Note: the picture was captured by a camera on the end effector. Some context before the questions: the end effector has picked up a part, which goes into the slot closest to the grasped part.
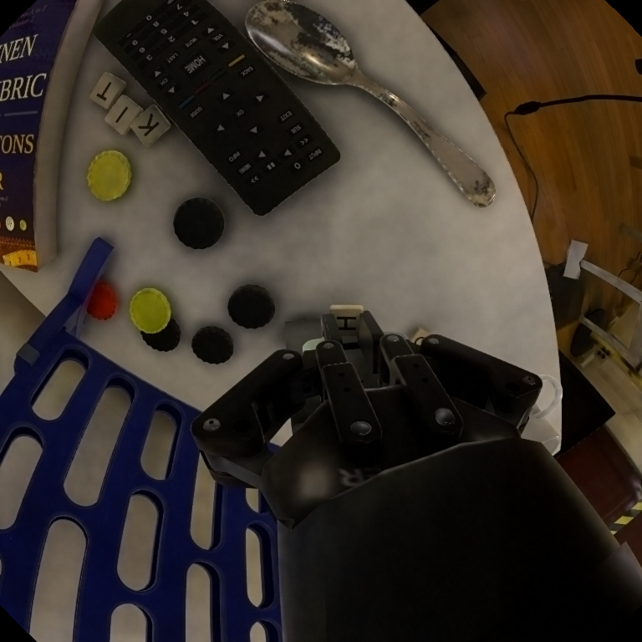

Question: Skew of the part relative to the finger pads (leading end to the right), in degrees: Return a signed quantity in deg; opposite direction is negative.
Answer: 0
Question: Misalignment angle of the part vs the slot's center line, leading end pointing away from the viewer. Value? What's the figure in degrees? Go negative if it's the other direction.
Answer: -3
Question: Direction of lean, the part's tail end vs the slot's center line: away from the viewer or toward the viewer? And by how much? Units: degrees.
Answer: 3 degrees away
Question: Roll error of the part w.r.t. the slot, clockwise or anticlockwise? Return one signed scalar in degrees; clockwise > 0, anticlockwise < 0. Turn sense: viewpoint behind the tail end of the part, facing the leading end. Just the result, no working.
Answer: 12
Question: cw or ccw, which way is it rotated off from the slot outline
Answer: cw
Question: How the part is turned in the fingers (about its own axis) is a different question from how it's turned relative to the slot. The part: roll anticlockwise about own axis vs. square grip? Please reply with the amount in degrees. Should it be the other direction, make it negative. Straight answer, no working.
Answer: -10
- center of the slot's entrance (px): (346, 346)
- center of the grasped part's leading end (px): (346, 334)
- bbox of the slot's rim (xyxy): [329, 341, 363, 351]
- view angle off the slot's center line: 52 degrees
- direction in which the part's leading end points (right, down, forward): [0.03, 0.87, 0.49]
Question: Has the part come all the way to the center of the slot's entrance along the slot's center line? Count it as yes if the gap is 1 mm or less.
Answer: no
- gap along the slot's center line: 10 mm
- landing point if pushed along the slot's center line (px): (345, 348)
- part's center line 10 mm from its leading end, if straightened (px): (346, 321)
